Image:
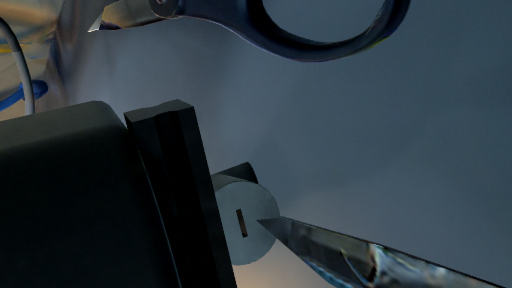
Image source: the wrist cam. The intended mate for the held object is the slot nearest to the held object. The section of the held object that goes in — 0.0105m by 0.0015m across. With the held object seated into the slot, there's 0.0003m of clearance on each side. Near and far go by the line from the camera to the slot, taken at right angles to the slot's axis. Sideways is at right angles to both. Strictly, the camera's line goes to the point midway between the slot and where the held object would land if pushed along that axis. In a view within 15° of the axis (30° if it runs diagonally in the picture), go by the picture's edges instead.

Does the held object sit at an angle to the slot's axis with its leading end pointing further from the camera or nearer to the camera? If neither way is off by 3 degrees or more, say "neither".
nearer
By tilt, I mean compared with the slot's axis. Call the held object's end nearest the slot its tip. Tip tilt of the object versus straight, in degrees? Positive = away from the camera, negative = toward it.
-9°
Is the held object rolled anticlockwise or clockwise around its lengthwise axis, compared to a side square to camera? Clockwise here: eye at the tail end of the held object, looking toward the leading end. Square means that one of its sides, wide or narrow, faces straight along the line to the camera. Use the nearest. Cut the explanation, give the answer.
anticlockwise
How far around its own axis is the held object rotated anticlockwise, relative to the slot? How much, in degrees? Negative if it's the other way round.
-14
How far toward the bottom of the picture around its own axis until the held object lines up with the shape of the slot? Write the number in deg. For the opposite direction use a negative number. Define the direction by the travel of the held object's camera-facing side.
14
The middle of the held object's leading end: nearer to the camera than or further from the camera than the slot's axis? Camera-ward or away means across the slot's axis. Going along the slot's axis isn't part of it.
further
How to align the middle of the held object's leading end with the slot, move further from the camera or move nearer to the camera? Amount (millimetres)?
3.2 mm nearer
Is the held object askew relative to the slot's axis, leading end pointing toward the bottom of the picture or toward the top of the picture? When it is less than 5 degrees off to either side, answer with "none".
none
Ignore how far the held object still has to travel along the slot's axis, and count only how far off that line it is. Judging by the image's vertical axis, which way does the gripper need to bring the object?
Down
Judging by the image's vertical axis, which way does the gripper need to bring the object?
Down
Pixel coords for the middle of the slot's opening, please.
(241, 223)
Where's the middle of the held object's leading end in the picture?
(257, 219)
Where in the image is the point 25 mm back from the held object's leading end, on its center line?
(294, 235)
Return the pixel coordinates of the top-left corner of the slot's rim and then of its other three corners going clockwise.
(235, 210), (240, 208), (248, 236), (242, 238)
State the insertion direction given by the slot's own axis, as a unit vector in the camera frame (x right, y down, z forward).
[-0.37, -0.03, 0.93]
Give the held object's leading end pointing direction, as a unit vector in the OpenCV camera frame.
[-0.50, -0.10, 0.86]
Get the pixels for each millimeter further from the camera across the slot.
2.4
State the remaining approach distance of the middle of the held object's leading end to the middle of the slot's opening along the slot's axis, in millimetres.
4.8 mm
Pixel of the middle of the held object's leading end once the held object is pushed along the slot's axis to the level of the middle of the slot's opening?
(252, 217)
